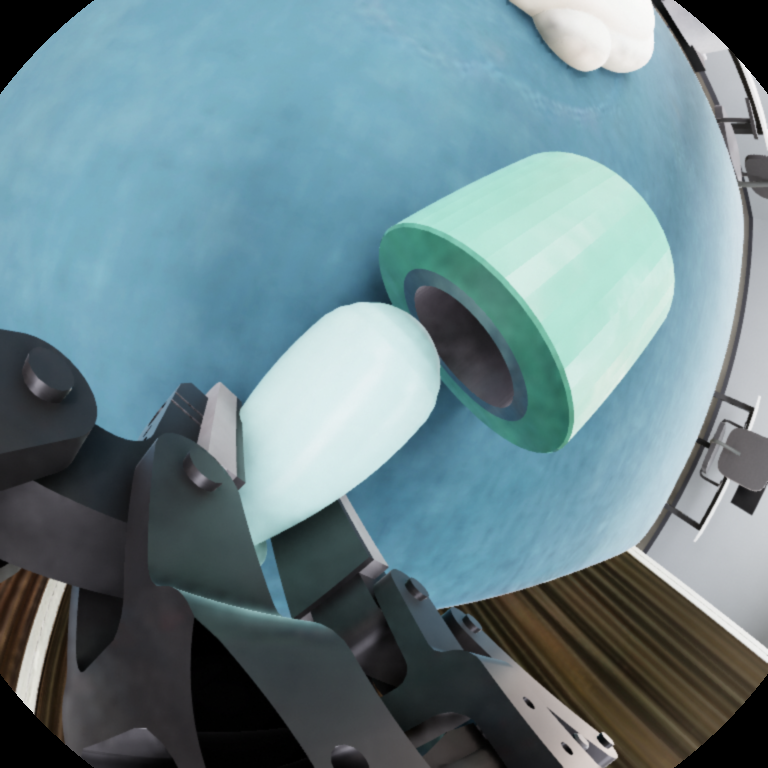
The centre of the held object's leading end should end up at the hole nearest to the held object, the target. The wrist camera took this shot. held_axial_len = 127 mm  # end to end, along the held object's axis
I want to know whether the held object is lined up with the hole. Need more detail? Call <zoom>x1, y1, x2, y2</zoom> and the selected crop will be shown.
<zoom>140, 100, 560, 520</zoom>
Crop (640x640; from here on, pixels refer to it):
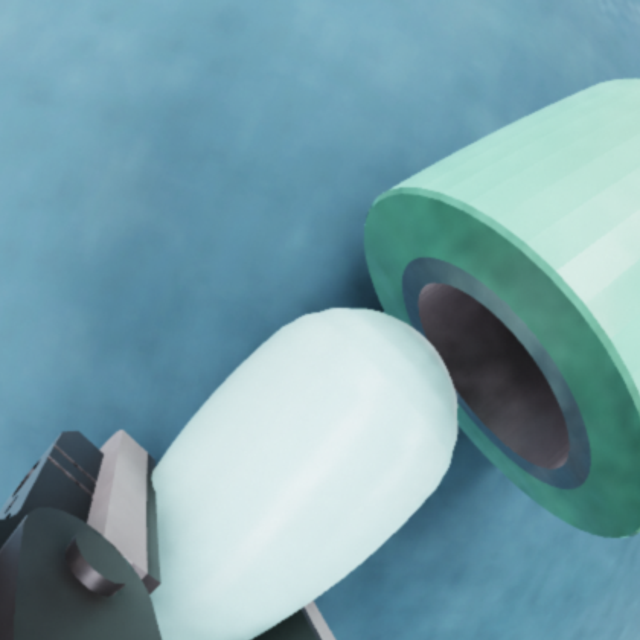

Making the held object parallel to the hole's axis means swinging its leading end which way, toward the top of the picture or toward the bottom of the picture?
Down

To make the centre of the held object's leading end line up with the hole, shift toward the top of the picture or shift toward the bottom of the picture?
Down

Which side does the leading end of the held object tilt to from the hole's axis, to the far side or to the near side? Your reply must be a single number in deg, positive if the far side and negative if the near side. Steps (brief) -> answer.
If it were straight, the held object would be seen about 72° from end-on
It's seen about 73° from end-on
Its rear end leans 73 - 72 = 1° to the far side, so its leading end points to the near side
Answer: -1
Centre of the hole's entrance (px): [489, 380]
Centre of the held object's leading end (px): [425, 343]
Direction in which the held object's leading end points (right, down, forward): [0.71, -0.70, 0.09]
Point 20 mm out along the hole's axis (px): [384, 463]
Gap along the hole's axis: 4.4 mm
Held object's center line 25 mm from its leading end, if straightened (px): [287, 448]
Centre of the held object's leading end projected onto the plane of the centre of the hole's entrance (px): [448, 326]
